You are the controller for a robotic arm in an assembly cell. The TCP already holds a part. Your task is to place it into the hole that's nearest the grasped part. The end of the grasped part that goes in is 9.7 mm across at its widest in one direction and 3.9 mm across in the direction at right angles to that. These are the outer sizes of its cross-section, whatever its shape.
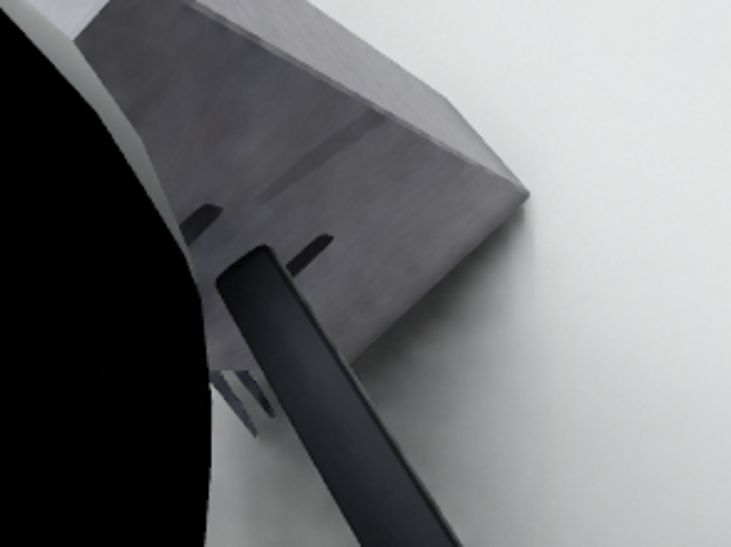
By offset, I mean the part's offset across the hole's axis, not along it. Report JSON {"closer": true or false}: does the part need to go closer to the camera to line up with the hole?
{"closer": true}
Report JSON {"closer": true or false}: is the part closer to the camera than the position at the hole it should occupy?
{"closer": false}
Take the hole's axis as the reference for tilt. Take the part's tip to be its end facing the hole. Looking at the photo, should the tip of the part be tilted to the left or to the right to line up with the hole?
To the left.
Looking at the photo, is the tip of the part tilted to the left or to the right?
To the right.
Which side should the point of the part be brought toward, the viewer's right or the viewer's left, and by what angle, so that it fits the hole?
The viewer's left, 9°
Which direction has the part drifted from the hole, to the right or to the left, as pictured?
It has drifted to the right.
